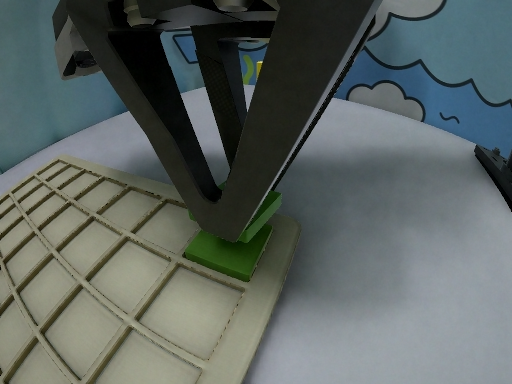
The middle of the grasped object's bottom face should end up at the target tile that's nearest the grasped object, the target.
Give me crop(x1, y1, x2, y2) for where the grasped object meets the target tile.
crop(170, 160, 330, 320)
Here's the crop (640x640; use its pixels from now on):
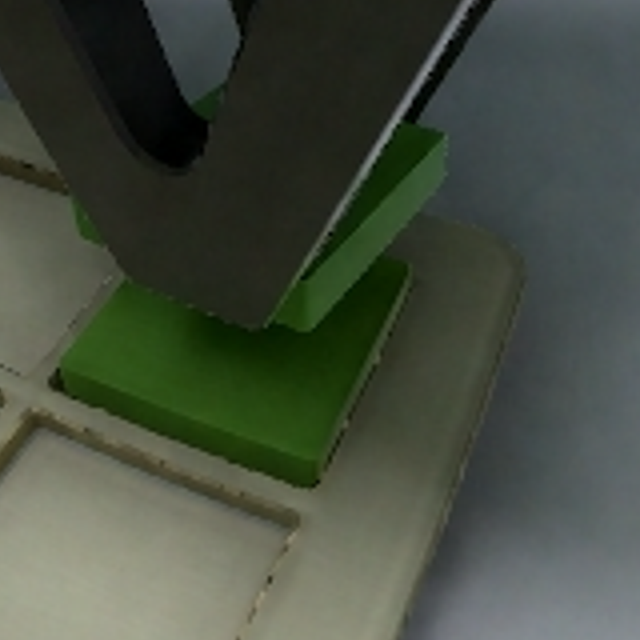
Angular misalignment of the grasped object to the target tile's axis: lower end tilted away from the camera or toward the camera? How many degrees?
toward, 5 deg
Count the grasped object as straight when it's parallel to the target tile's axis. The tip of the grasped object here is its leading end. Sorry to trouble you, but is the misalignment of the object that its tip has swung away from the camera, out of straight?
No
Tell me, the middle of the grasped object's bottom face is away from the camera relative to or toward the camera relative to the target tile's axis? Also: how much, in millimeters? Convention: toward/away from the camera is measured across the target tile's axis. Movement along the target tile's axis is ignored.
away, 7 mm
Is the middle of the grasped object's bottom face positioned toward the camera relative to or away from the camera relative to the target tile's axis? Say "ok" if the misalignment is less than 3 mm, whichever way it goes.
away
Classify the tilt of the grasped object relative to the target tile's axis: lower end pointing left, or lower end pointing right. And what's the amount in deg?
right, 2 deg
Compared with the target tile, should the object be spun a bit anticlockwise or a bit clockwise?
anticlockwise
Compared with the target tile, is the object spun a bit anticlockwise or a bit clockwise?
clockwise
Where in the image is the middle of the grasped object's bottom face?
[265, 208]
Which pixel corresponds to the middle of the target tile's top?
[241, 313]
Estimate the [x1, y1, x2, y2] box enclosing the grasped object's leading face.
[76, 117, 446, 336]
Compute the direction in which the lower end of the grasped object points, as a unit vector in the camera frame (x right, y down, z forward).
[0.02, 0.86, 0.50]
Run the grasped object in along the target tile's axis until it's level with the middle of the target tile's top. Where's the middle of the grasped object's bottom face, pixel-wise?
[268, 260]
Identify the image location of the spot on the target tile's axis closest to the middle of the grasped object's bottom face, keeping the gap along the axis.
[237, 260]
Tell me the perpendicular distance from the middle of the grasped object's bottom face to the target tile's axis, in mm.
7 mm
